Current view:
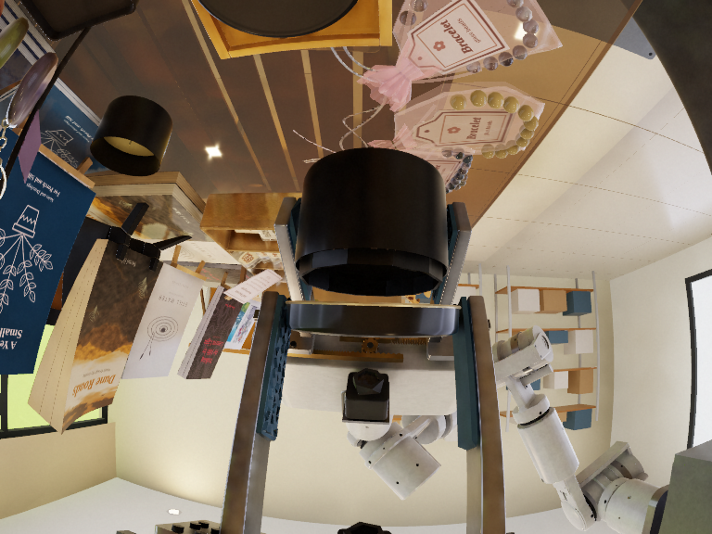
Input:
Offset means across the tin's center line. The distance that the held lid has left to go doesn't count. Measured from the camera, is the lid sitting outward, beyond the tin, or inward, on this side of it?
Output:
Inward
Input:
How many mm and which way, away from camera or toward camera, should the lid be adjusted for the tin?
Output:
7.5 mm away from the camera.
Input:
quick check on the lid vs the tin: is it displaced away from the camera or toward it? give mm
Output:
toward the camera, 7.5 mm
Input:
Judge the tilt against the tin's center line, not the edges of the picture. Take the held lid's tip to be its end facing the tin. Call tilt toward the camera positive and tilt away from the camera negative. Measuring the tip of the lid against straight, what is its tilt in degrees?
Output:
+8°
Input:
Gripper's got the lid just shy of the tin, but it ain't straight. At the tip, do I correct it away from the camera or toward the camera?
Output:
Away
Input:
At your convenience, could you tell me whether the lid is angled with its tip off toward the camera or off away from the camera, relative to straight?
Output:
Toward
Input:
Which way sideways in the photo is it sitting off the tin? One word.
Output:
right
